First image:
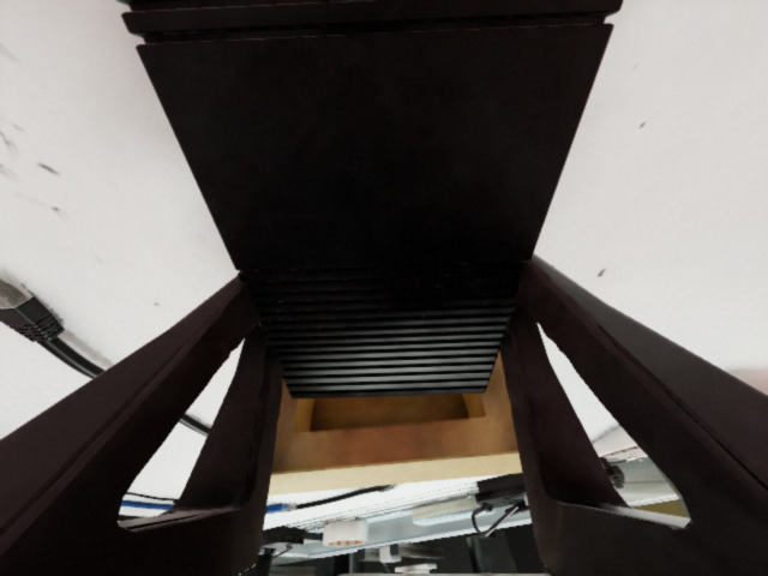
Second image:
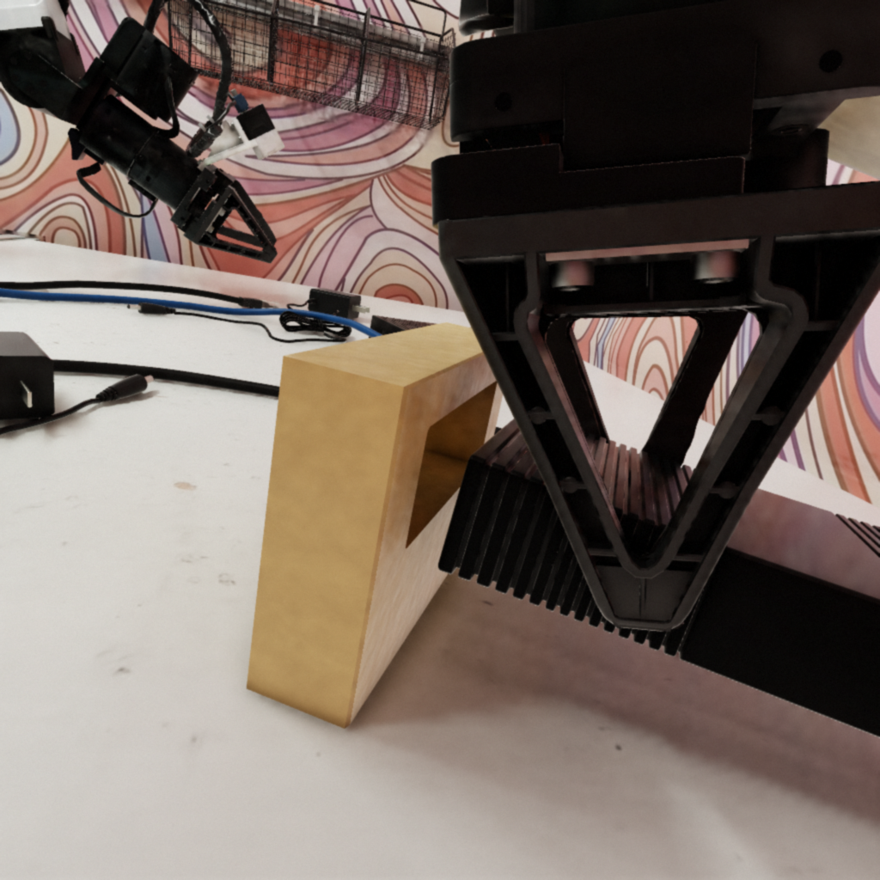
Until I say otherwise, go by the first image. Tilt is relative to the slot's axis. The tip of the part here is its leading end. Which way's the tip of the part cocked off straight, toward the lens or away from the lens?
Toward
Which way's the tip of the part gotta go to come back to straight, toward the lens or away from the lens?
Away
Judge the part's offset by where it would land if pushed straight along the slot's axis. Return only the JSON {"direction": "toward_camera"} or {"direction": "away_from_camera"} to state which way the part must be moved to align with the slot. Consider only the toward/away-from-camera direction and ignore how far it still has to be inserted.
{"direction": "toward_camera"}
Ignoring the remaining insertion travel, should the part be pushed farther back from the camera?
No.
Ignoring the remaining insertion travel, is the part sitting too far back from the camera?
Yes.
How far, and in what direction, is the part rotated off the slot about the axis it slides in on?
3 degrees clockwise
